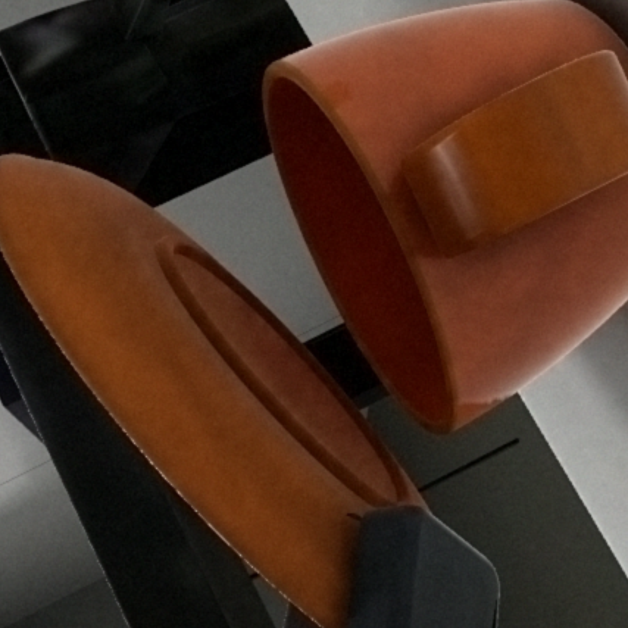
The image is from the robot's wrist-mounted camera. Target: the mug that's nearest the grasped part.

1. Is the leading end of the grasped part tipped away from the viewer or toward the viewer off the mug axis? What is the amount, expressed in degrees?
15.5° toward

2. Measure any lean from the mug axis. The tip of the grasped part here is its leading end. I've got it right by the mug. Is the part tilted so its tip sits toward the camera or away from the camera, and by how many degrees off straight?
Tip toward the camera, 15.5°

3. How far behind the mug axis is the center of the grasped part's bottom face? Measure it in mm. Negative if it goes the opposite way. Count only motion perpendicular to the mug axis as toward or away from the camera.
-3.0

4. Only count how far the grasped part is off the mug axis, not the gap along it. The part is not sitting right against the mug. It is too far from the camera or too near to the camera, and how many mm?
Too near to the camera, by 3.0 mm.

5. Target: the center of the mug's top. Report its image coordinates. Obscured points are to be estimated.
(351, 258)

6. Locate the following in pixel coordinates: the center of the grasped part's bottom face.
(294, 369)

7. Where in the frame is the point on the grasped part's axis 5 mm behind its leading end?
(269, 392)

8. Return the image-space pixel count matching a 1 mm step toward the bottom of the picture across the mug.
6.9

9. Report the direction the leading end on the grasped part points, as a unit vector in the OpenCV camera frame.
[0.73, -0.65, -0.21]

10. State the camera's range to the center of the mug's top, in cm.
15.8 cm

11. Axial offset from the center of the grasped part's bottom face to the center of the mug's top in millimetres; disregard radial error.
15.1 mm

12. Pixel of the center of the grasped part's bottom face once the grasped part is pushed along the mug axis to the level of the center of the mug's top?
(387, 323)

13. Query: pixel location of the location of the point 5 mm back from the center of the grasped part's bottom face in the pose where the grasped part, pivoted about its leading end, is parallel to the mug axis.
(263, 385)
